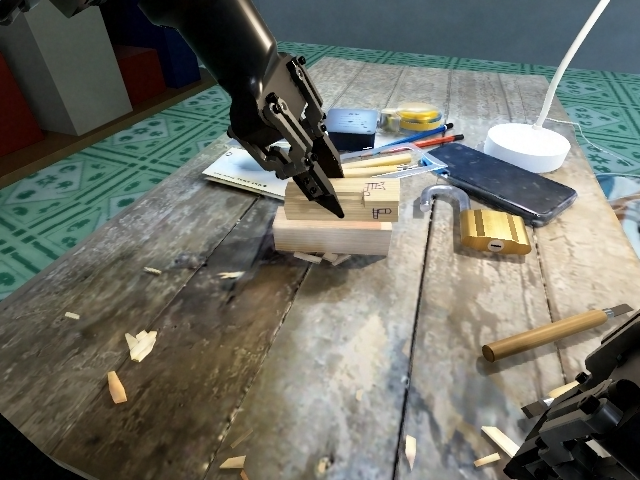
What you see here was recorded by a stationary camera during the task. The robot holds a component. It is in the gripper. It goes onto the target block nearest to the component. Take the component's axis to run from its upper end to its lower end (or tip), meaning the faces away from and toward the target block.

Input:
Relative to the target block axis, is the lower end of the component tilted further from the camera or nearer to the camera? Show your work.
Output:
If it were straight, the component would be seen about 55° from end-on
It's seen about 49° from end-on
Its upper end leans 55 - 49 = 6° nearer to the camera, so its lower end points further from the camera
Answer: Further

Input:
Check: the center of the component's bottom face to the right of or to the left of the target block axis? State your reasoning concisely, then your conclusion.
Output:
Lower end at (342, 209), target block at (332, 217)
Gap along the axis ≈ 9.7 mm
Pushed straight on, it lands at (342, 218)
Its miss has a component of 9.9 px to the right
Scale that way ≈ 1.07 px/mm
Offset = 9.9 / 1.07 = 9.3 mm
Answer: Right

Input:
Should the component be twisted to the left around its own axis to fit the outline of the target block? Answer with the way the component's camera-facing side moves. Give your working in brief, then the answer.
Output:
Across its lower end, its midline runs from (290, 208) to (398, 210)
Matched to the target block, that would run from (289, 213) to (398, 206)
So it's rolled about 7° to the left
Answer: No

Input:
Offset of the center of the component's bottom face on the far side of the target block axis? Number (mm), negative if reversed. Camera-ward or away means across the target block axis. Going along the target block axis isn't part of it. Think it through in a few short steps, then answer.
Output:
Lower end at (342, 209), target block at (332, 217)
Gap along the axis ≈ 9.7 mm
Pushed straight on, it lands at (342, 218)
Its miss has a component of 0.5 px nearer to the camera
Scale that way ≈ 0.63 px/mm
Offset = 0.5 / 0.63 = 0.8 mm
Answer: -0.8

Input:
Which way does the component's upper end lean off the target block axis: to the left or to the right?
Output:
Left

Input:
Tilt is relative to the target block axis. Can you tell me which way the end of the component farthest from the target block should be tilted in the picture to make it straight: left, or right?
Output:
Right
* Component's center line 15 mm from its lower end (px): (341, 197)
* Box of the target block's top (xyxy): [272, 205, 392, 230]
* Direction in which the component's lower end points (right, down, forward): [0.14, 0.69, 0.71]
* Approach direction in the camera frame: [0.00, 0.77, 0.64]
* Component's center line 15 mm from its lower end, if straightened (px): (343, 195)
